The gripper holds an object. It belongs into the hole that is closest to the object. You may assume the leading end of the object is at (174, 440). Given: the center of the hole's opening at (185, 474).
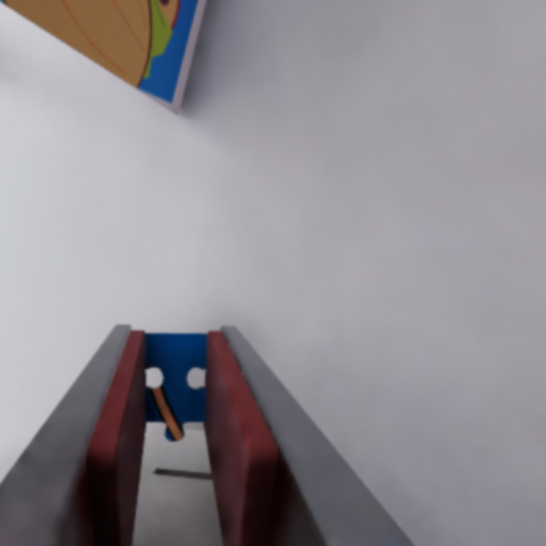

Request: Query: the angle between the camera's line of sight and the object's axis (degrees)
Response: 68.0 deg

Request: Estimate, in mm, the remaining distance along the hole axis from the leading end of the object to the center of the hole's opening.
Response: 9.8 mm

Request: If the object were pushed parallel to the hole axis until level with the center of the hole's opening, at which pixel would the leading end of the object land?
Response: (177, 479)

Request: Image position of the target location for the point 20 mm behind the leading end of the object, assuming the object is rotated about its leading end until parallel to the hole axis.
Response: (168, 354)

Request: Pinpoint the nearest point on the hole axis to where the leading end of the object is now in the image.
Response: (182, 435)

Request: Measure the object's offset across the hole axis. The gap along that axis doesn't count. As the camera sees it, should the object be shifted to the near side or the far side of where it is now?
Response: the far side

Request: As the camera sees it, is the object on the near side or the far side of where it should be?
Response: the near side

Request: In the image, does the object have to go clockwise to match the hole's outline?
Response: Yes.

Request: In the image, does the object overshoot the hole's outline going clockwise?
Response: No.

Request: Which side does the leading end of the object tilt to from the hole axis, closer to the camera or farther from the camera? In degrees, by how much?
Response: closer, 0.5 deg

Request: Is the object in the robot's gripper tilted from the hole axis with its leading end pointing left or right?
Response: left

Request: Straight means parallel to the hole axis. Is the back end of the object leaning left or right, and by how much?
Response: Right, 4.5°

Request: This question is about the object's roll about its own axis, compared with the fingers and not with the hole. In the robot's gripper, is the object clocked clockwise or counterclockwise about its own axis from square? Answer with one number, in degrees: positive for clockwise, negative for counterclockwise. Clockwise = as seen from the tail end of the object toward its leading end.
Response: -0.1
